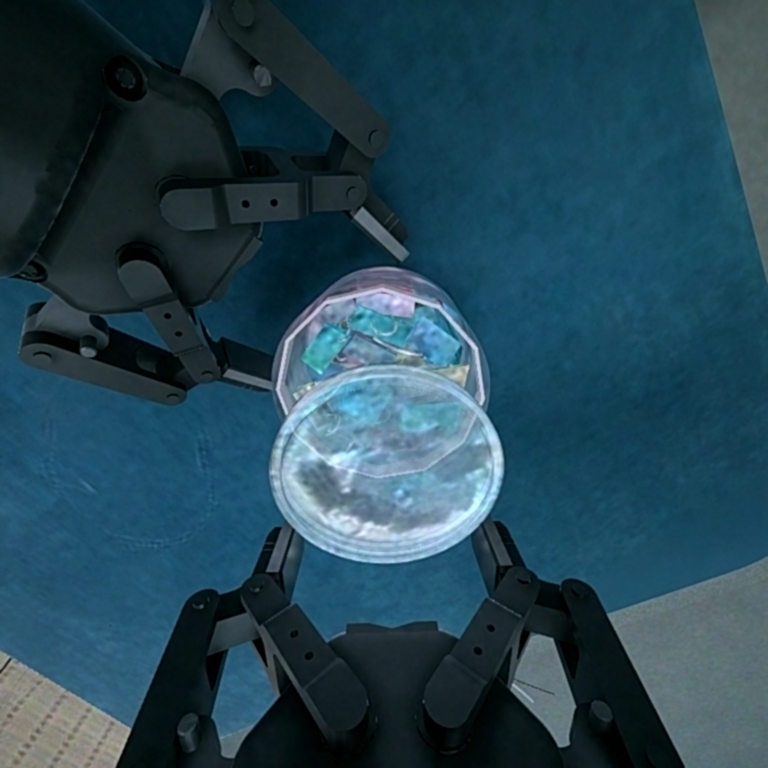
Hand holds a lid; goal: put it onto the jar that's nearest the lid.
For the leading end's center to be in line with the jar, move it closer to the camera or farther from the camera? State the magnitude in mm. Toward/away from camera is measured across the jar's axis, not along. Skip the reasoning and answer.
Closer, 31.6 mm
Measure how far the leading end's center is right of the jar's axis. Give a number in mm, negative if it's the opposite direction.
5.6
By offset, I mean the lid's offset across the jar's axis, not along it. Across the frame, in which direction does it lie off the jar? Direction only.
right
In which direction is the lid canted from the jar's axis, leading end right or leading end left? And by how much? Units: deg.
Left, 3.7°
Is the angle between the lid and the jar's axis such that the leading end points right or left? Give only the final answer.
Left
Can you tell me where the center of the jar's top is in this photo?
(380, 394)
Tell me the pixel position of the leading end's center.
(386, 464)
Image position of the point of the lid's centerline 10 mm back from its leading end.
(387, 478)
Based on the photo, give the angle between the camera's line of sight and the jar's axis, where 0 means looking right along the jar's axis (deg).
25.8°
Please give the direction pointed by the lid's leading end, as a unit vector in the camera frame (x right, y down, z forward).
[-0.02, -0.42, 0.91]
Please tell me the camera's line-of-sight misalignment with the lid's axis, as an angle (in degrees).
37.3°
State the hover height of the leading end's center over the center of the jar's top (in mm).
8.6 mm
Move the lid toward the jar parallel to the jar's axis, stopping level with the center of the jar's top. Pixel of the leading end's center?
(387, 453)
